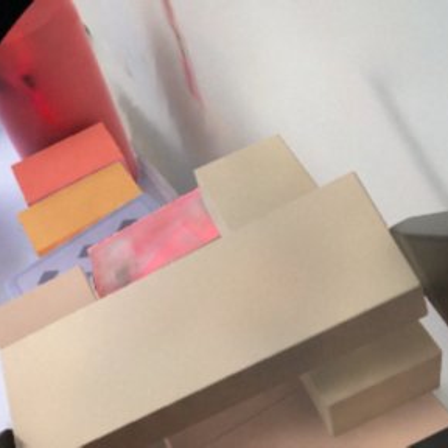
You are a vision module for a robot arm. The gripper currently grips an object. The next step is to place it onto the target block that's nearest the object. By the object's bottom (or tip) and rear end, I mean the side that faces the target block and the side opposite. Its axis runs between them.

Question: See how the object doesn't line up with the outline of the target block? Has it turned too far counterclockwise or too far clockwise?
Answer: clockwise
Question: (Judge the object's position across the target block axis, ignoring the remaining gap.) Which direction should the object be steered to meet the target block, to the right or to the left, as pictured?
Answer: It should be steered to the left.
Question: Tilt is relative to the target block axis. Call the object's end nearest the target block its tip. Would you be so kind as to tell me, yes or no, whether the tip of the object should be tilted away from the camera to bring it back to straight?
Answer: No
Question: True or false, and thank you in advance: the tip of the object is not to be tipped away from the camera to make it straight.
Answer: True
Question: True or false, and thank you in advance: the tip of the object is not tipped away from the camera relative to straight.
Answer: False
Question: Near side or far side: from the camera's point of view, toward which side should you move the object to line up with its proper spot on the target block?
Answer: Far side
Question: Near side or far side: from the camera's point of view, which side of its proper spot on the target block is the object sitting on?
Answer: Near side
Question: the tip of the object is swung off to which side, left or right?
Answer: right
